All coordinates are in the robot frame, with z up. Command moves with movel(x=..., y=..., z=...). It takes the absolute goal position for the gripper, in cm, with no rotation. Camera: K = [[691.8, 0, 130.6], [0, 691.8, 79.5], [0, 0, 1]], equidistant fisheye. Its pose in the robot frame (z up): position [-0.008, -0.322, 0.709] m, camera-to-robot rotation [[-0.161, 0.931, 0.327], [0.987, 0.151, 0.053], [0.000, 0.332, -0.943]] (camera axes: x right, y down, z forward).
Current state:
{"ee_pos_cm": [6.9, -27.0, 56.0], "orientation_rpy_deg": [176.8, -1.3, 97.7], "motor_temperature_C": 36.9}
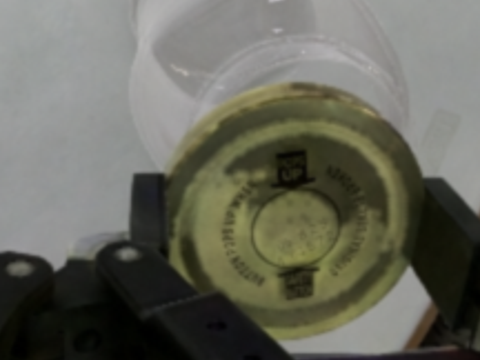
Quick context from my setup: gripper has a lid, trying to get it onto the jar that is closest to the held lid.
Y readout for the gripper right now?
-27.0

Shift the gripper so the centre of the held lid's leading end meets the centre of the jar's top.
movel(x=5.9, y=-26.6, z=55.4)
